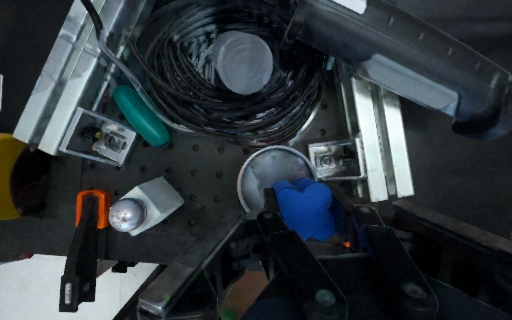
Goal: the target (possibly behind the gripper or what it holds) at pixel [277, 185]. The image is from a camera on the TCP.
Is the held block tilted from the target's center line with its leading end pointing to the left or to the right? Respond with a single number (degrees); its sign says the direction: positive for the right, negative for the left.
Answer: 0
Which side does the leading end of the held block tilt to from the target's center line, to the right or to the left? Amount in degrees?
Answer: 0°
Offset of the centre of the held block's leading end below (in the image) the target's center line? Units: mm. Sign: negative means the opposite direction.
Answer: 12.4
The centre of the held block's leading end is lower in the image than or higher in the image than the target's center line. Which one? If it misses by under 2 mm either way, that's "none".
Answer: lower
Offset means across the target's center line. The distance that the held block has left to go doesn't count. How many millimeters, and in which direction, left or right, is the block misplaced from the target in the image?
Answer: 12.6 mm, right
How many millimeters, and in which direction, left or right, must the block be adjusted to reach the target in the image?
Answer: 12.6 mm, left
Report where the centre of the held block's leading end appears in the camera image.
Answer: (294,202)
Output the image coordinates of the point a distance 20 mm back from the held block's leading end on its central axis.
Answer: (299,207)
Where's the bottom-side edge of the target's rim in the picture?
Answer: (277,221)
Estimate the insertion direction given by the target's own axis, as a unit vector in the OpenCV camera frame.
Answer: [-0.02, -0.02, 1.00]
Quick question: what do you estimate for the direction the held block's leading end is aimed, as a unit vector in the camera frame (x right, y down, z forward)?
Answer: [-0.02, -0.01, 1.00]
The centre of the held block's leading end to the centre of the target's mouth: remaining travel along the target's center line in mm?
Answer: Hard to tell from nearly end-on: probably 0 to 9 mm. A side view would help.
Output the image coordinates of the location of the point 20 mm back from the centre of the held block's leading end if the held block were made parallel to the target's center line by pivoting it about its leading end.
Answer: (299,207)
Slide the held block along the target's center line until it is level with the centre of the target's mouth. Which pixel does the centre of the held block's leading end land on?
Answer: (293,201)
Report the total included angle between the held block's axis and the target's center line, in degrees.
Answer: 1
